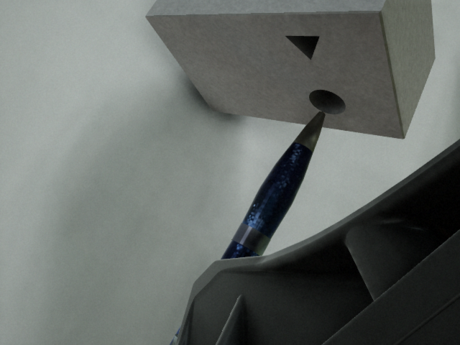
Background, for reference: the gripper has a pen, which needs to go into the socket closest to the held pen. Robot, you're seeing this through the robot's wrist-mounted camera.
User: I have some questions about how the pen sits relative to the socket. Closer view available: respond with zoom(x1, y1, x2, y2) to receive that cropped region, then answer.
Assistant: zoom(270, 80, 390, 200)
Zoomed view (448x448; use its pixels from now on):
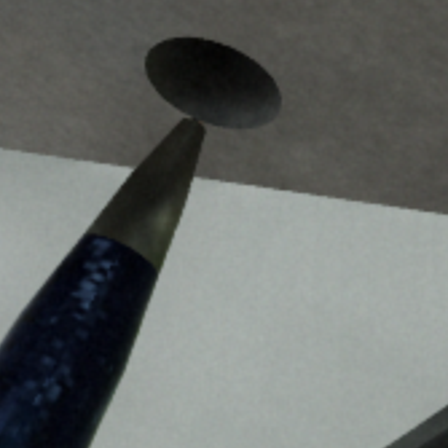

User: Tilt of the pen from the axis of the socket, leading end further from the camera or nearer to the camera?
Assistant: nearer

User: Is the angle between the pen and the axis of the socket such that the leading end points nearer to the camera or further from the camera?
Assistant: nearer

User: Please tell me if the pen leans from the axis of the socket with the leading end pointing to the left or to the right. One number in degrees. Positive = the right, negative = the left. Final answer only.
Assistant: 4

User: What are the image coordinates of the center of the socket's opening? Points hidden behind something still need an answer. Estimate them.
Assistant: [212, 84]

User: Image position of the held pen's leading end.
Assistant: [193, 126]

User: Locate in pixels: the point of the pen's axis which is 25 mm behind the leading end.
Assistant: [60, 362]

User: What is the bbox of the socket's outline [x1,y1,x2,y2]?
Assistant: [145, 36, 281, 129]

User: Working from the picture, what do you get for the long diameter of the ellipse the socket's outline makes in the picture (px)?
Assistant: 144 px

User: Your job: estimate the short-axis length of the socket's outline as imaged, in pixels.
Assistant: 80 px

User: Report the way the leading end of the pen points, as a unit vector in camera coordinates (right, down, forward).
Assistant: [0.50, -0.84, 0.20]

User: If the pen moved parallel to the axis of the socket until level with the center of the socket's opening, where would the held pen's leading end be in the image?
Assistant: [212, 86]

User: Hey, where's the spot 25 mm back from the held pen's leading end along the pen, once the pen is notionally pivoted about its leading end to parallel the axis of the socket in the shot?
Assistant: [82, 360]
